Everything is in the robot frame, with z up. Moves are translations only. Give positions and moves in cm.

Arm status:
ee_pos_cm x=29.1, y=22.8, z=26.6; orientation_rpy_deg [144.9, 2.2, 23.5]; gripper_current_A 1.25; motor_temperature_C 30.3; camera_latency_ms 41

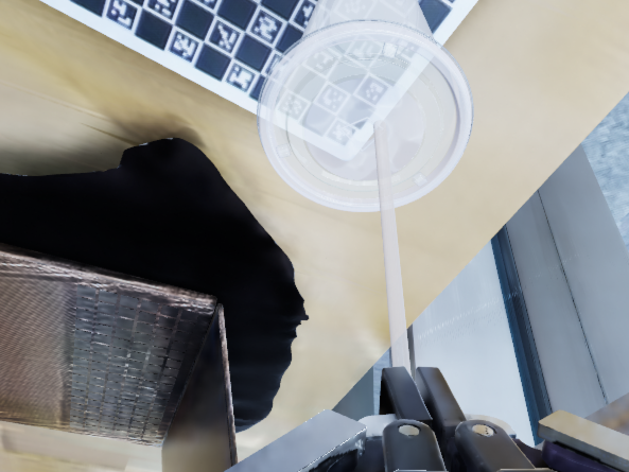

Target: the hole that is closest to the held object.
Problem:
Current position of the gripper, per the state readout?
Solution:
x=29.1, y=22.8, z=26.6

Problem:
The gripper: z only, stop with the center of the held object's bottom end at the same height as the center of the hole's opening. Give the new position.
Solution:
x=29.1, y=22.8, z=26.2
